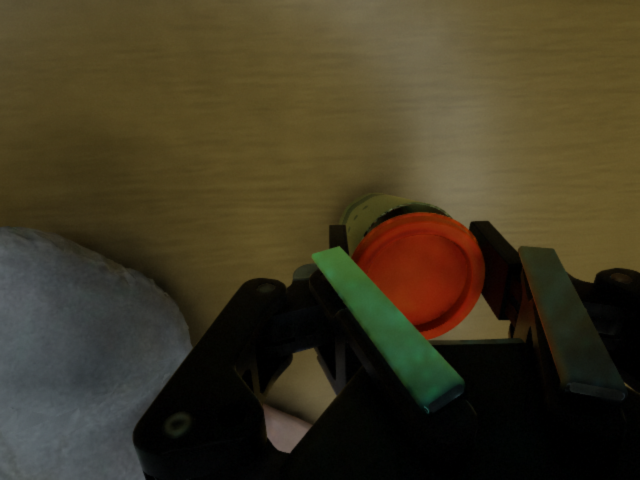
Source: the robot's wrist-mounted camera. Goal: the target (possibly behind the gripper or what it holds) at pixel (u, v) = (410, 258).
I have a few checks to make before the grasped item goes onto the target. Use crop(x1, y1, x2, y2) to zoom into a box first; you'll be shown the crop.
crop(310, 150, 530, 370)
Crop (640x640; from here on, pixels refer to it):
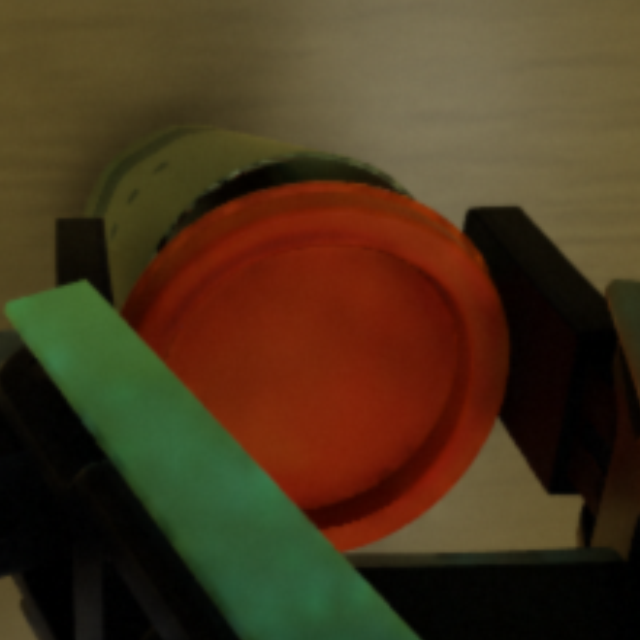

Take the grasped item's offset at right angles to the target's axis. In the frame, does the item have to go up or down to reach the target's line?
It has to go up in the frame.

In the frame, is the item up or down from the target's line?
It's down from the line in the frame.

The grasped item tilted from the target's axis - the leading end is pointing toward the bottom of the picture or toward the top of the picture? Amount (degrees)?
up, 7 deg

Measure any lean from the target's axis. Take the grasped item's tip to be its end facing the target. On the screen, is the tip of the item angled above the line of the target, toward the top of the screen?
Yes

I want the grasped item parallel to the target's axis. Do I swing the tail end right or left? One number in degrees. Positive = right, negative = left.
+5

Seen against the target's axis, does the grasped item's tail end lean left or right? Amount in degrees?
left, 5 deg

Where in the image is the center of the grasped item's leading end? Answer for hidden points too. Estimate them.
(302, 368)

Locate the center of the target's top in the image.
(293, 316)

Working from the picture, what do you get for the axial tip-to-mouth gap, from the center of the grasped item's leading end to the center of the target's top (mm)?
9.0 mm

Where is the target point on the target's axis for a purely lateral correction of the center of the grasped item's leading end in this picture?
(315, 336)
